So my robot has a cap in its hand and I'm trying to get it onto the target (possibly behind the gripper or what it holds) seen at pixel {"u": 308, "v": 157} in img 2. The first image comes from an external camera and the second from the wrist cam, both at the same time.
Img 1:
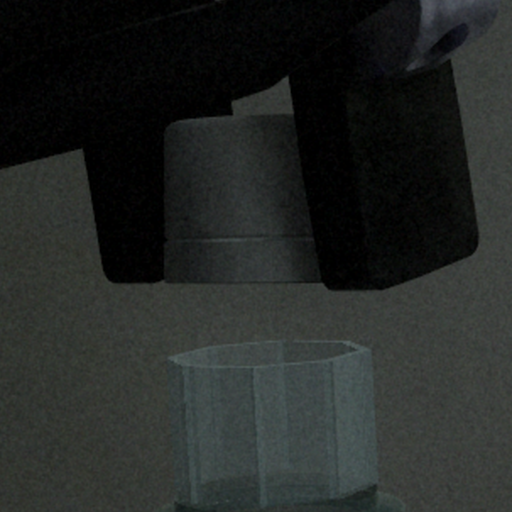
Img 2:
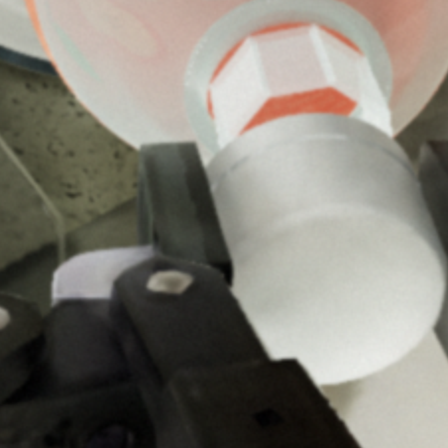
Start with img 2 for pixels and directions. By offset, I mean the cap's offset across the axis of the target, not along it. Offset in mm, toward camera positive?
-1.7 mm

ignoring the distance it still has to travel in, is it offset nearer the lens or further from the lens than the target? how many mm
further from the lens, 1.7 mm

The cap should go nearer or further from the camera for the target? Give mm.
Nearer, 1.7 mm.

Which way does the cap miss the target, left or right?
left

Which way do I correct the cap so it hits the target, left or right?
right

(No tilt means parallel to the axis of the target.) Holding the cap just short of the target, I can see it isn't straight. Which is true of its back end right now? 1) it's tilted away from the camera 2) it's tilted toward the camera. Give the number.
1

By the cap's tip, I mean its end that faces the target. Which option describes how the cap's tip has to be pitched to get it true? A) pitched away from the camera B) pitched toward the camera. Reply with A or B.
A
